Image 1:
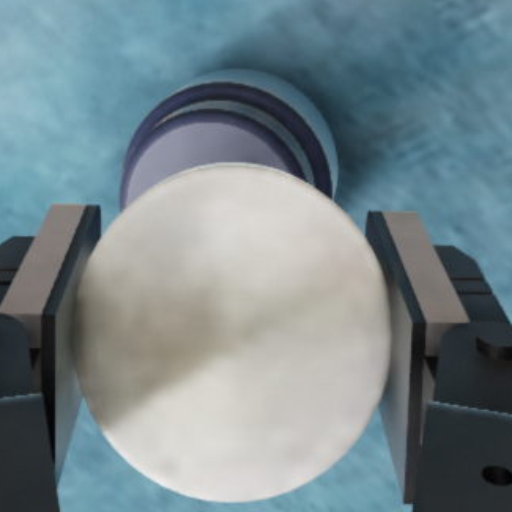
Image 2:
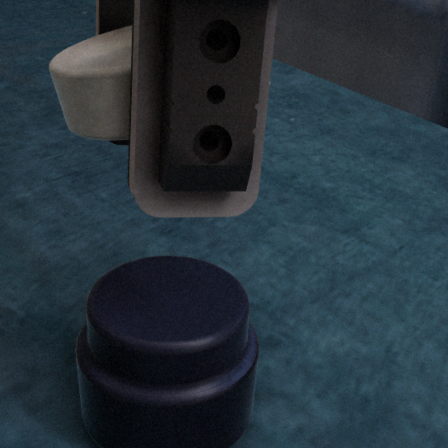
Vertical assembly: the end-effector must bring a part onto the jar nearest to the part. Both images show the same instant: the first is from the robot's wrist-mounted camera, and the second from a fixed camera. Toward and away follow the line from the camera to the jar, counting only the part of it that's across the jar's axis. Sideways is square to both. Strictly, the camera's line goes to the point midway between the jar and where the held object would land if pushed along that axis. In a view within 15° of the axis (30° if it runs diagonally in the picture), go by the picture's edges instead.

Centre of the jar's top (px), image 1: [211, 209]
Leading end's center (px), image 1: [232, 312]
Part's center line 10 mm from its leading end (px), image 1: [233, 326]
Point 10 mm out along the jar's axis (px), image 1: [199, 226]
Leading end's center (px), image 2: [169, 103]
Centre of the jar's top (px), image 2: [168, 295]
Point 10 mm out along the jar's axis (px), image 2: [169, 256]
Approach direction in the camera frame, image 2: [-0.09, 0.81, 0.58]
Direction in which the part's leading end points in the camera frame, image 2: [0.17, 0.85, 0.50]
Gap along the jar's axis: 3.88 cm
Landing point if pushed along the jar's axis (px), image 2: [169, 267]
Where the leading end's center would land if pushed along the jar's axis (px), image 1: [270, 226]

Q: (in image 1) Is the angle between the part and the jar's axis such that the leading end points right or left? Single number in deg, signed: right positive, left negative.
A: -3

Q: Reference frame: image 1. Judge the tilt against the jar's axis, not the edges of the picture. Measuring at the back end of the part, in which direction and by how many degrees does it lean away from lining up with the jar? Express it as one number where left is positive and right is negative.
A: -3°

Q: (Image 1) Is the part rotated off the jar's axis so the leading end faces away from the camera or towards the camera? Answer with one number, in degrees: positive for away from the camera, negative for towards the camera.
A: 15

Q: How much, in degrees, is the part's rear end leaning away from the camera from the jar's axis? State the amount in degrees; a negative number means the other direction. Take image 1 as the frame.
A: -15

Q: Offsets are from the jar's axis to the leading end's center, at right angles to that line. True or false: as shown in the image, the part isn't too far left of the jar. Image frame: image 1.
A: True

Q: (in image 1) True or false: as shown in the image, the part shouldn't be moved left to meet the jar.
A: False

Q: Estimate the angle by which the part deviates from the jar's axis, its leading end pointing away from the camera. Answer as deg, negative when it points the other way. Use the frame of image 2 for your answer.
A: -7
